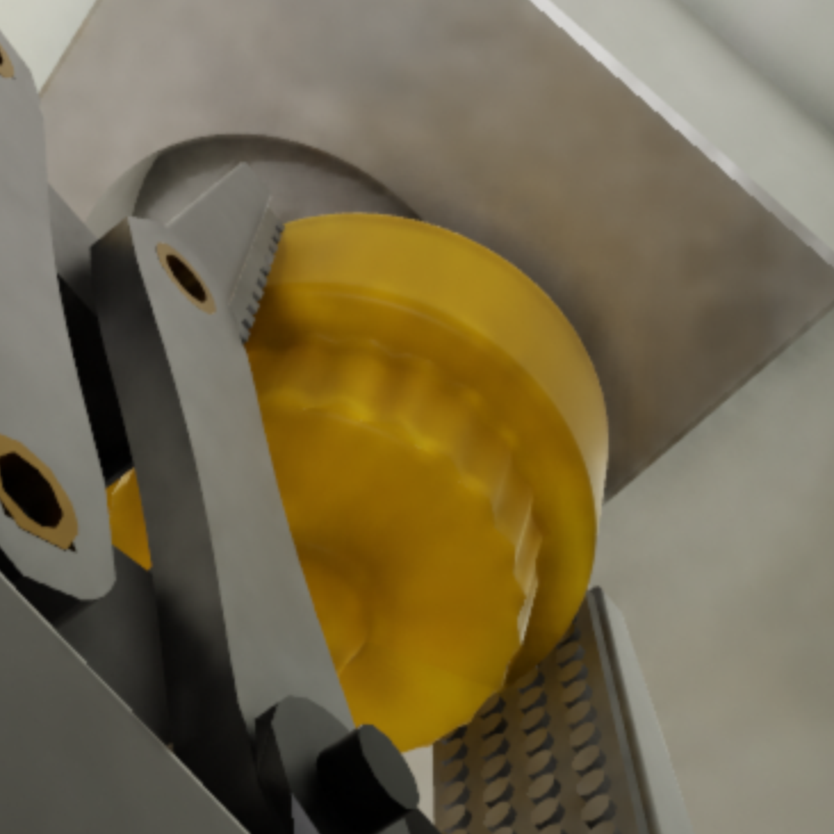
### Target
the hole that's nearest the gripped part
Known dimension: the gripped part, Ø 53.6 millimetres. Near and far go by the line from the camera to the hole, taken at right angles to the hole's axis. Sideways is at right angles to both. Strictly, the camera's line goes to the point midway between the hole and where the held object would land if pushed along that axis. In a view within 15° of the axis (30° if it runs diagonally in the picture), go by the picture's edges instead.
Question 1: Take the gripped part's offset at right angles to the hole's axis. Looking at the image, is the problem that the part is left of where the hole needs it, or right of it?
It's right of it.

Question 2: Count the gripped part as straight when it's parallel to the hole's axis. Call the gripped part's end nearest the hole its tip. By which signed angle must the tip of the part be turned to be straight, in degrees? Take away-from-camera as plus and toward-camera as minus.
-5°

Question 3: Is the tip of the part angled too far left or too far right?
Too far left
